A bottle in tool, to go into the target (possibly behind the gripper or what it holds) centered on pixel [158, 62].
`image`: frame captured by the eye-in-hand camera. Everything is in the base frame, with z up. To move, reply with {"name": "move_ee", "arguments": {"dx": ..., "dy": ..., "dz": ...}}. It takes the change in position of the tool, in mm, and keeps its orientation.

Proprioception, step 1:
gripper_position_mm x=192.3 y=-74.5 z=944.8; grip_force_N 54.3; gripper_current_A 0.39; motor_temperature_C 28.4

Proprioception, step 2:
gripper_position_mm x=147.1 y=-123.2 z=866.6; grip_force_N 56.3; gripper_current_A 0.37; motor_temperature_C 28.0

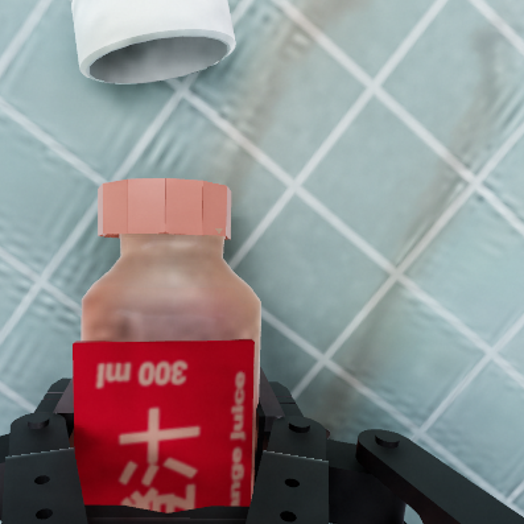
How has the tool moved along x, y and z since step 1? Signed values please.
x=-45.2 y=-48.7 z=-78.2

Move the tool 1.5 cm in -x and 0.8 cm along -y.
{"name": "move_ee", "arguments": {"dx": -15.0, "dy": -8.0, "dz": 0.0}}
